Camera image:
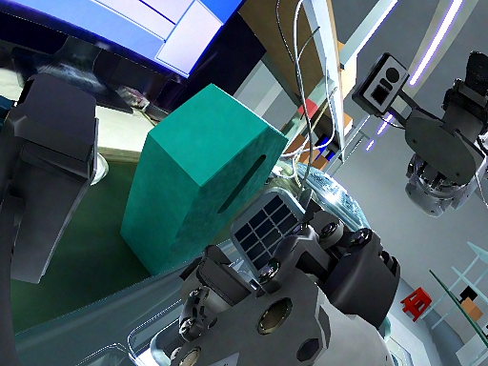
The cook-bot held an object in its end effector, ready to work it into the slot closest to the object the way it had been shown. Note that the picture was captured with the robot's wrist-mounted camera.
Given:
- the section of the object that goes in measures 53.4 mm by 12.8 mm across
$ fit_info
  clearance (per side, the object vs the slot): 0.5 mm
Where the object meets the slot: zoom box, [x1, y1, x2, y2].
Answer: [170, 110, 320, 260]
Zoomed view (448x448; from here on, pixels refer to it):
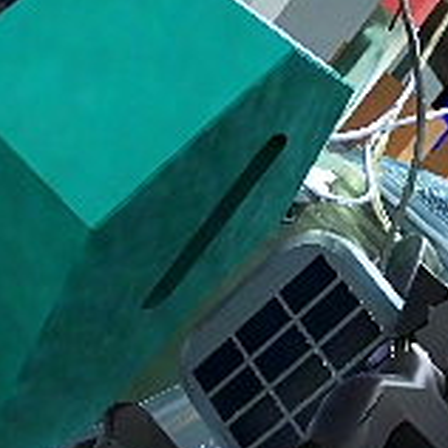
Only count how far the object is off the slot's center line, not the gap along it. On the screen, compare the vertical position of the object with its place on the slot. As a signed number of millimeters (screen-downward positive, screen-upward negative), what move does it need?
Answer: -6 mm
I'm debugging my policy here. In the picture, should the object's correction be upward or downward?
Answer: Upward
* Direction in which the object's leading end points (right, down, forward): [-0.52, -0.71, 0.48]
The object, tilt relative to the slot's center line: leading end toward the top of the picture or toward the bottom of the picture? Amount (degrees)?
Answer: Up, 10°
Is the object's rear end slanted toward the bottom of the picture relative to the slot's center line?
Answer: Yes
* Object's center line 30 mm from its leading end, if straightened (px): (337, 372)
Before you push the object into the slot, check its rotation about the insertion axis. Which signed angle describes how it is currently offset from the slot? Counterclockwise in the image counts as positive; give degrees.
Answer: -3°
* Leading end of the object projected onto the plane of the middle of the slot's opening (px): (201, 246)
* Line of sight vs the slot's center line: 73°
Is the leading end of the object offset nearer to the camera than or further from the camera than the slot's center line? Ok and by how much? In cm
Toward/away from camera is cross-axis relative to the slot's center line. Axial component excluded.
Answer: Hard to tell from this view: probably between 0.2 cm further and 1.2 cm further. A closer look or another angle would help.
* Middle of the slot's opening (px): (213, 225)
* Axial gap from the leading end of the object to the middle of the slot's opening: 1.5 cm
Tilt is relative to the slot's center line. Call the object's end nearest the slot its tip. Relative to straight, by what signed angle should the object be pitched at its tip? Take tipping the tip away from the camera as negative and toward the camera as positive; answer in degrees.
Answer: +12°
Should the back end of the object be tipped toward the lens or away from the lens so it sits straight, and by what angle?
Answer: Away from the lens, 12°
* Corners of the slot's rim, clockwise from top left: (273, 131), (292, 137), (162, 305), (136, 311)
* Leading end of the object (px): (244, 286)
